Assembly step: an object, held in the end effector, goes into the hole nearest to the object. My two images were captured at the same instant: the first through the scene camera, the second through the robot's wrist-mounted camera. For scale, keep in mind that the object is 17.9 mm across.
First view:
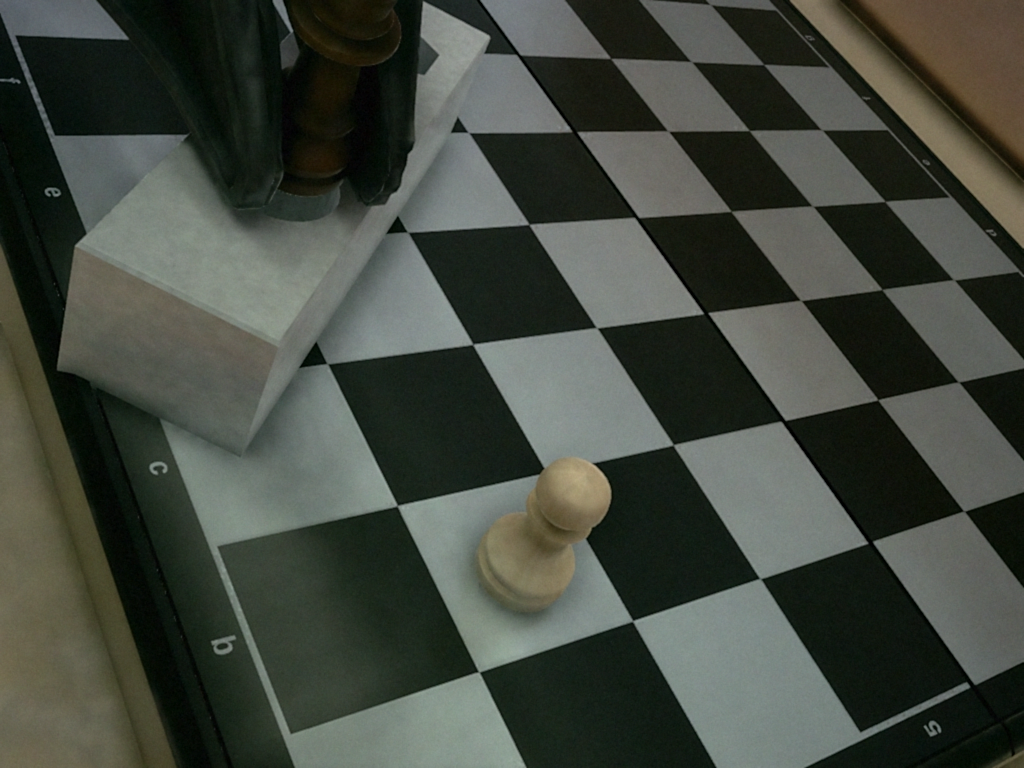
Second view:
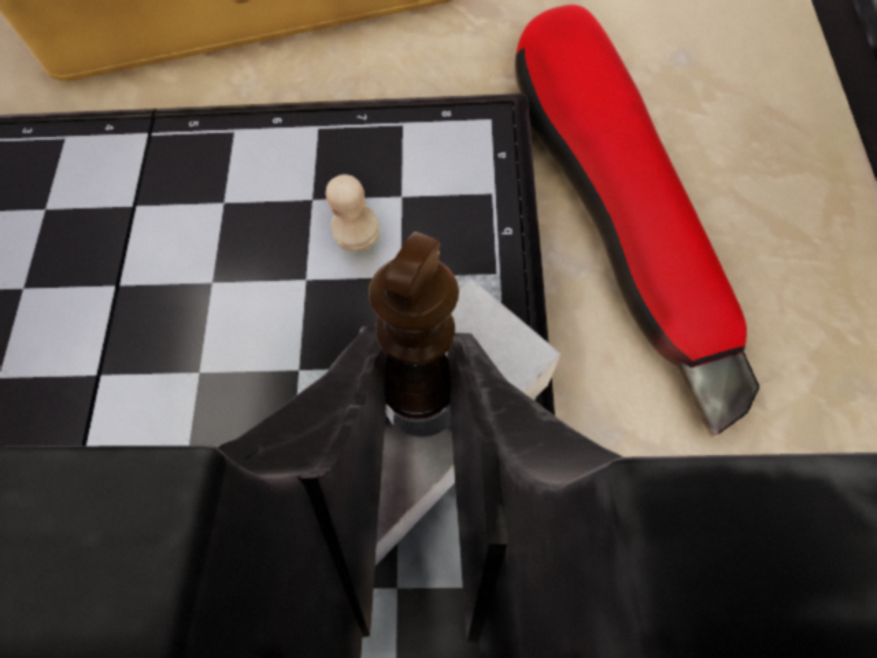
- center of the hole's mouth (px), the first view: (282, 181)
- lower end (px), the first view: (295, 158)
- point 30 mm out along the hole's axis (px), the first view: (328, 28)
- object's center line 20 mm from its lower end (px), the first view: (327, 70)
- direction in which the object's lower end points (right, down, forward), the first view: [-0.39, 0.51, 0.77]
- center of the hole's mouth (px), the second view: (422, 399)
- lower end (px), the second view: (418, 390)
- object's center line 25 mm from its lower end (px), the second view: (415, 340)
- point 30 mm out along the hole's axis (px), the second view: (412, 360)
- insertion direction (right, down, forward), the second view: [0.04, 0.38, 0.92]
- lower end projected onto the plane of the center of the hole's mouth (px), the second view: (419, 396)
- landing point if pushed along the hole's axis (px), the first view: (287, 183)
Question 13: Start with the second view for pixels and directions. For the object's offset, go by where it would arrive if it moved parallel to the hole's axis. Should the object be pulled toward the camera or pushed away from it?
pulled
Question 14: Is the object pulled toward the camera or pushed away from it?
pushed
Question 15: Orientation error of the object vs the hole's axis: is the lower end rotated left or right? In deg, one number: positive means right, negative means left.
-5
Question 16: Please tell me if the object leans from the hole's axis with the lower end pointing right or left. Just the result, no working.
left
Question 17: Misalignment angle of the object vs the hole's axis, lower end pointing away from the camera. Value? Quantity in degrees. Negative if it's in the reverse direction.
-8
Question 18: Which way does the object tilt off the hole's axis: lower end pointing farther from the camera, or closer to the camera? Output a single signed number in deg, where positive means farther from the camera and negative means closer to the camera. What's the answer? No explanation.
-8
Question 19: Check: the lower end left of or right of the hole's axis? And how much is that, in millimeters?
0.5 mm left
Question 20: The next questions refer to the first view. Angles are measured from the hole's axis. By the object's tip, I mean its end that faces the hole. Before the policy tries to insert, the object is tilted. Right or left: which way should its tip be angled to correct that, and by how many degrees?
Right, 2 degrees
